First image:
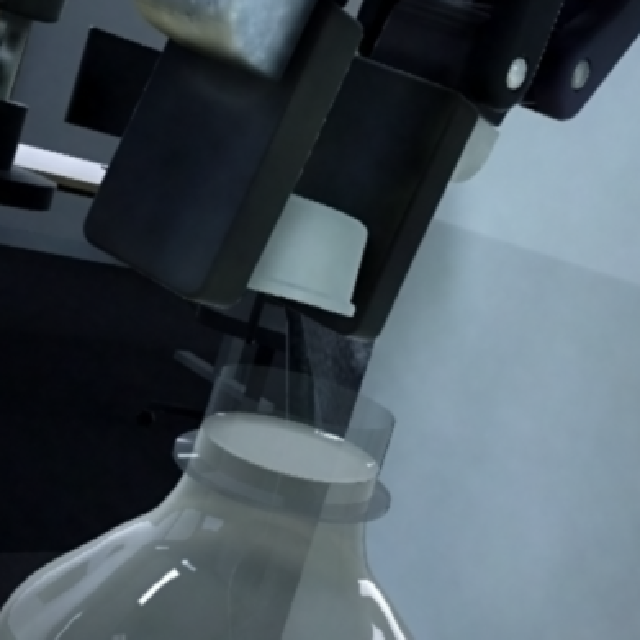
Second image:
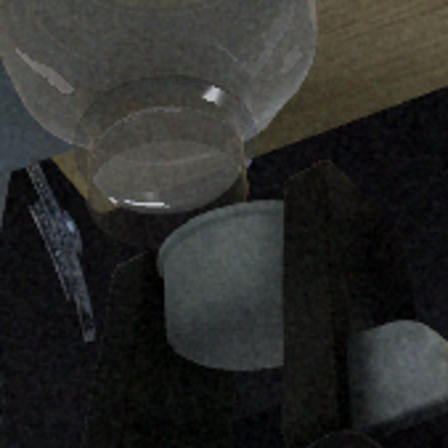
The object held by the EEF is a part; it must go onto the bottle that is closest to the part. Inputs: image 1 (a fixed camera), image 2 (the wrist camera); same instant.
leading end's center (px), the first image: (247, 287)
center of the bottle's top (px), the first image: (292, 445)
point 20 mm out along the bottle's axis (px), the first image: (334, 309)
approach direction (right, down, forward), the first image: [-0.31, 0.95, 0.08]
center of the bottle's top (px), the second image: (168, 163)
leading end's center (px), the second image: (256, 252)
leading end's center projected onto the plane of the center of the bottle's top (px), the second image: (242, 155)
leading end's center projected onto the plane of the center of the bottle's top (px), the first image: (203, 429)
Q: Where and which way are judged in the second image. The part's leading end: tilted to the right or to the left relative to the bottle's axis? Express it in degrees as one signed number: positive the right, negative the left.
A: 2
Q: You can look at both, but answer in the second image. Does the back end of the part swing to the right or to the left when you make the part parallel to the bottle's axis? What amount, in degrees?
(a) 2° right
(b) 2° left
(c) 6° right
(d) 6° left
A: a
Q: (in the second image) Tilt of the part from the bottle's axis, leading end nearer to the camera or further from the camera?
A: nearer
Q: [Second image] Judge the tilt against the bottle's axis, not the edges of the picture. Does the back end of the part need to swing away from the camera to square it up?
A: No
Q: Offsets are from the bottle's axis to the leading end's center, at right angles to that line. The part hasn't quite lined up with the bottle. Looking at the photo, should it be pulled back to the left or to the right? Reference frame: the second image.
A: It should be pulled back to the left.
